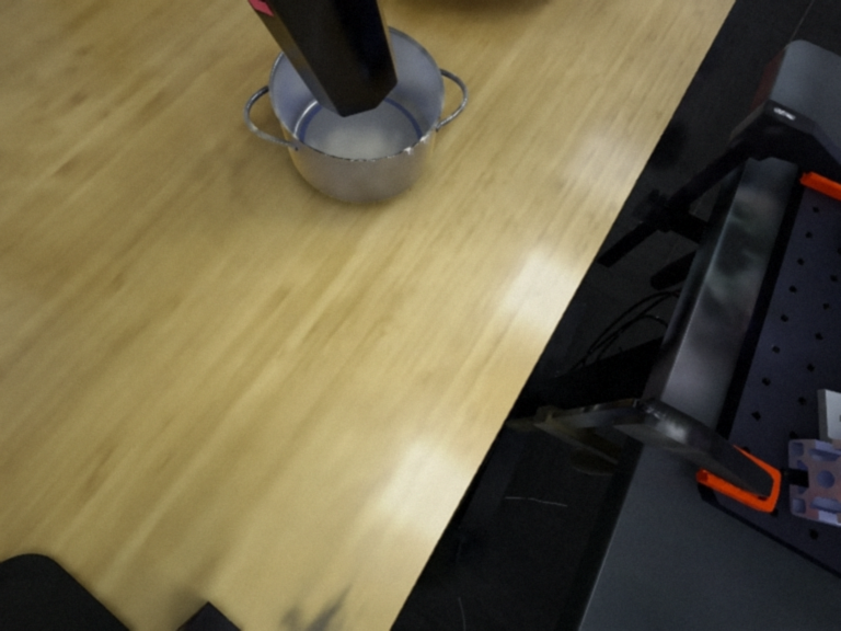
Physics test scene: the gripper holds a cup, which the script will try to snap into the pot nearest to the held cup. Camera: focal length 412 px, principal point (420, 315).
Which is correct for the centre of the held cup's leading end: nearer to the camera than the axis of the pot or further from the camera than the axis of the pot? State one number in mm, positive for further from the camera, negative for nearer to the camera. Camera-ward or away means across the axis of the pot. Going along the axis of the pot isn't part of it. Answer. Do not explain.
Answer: -9.8
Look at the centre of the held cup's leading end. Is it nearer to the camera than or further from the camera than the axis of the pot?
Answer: nearer
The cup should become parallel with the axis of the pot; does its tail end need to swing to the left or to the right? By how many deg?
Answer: 19 degrees right
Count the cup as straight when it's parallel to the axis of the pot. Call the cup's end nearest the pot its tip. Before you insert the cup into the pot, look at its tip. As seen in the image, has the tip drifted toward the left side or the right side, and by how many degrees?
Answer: The right side, 19 degrees
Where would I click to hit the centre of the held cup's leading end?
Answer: (357, 82)
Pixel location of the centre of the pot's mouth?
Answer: (358, 86)
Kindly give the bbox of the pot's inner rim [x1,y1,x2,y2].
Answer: [271, 21, 442, 158]
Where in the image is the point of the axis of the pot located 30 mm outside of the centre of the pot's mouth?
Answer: (356, 45)
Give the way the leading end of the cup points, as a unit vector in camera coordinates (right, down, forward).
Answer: [0.24, 0.32, 0.92]
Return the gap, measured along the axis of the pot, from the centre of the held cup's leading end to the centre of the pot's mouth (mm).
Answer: 12.5
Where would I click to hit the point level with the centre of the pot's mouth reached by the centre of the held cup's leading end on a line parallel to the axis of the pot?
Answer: (358, 98)
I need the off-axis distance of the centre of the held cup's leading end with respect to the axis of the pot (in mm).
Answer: 9.8
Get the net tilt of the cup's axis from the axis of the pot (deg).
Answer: 19
